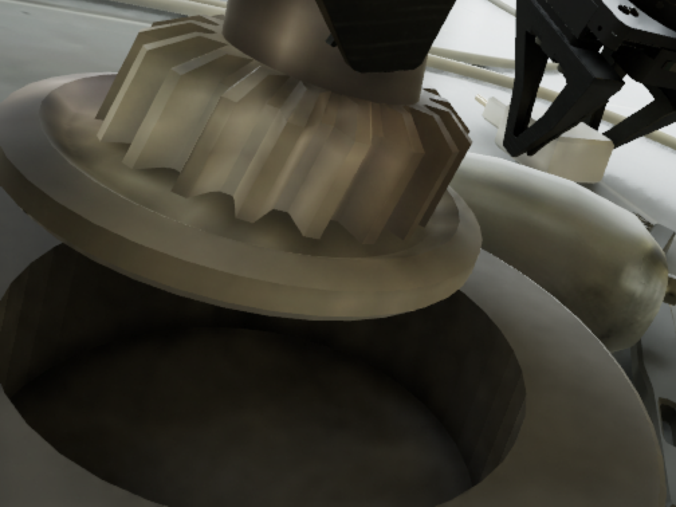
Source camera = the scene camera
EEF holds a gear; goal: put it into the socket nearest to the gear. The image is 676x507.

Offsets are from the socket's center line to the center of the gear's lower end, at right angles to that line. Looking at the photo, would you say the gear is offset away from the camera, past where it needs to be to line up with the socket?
Yes

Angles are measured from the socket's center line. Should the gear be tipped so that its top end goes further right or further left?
left

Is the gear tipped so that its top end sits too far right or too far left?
right

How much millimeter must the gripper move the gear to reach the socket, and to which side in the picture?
11.6 mm to the right

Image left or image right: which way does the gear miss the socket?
Image left
